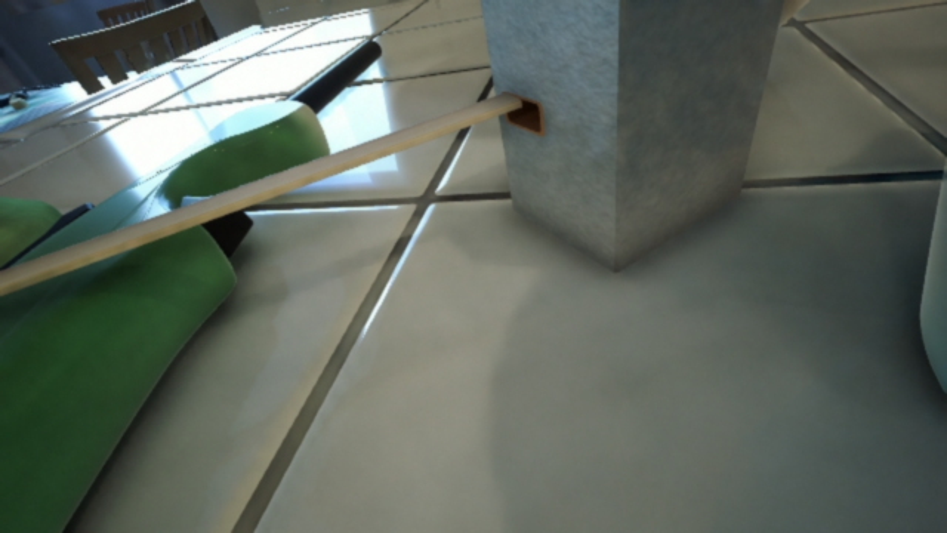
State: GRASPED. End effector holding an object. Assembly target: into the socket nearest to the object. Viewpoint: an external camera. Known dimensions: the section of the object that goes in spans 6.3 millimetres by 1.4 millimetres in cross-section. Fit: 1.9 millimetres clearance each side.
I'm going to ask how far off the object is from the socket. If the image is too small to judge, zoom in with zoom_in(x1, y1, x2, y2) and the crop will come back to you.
zoom_in(410, 0, 610, 200)
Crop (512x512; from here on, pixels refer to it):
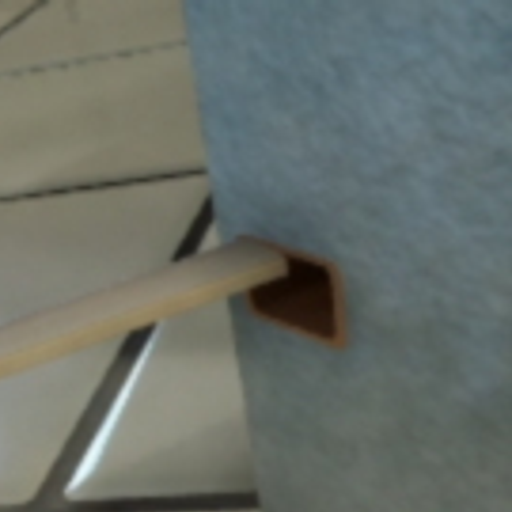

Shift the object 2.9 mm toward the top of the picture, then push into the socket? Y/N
No. That move goes the wrong way. Swing the object's back end 4° toward the bottom of the picture and 9° toward the viewer, pivoting on its leading end. Shift the object 2.9 mm toward the bottom of the picture. Then push it straight in.
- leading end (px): [266, 254]
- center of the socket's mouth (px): [289, 290]
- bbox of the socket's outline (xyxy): [242, 241, 337, 343]
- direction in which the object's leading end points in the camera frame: [0.91, -0.39, 0.18]

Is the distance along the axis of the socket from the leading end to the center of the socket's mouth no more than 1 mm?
yes
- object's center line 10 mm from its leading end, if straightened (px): [149, 305]
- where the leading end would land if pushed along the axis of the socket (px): [272, 252]
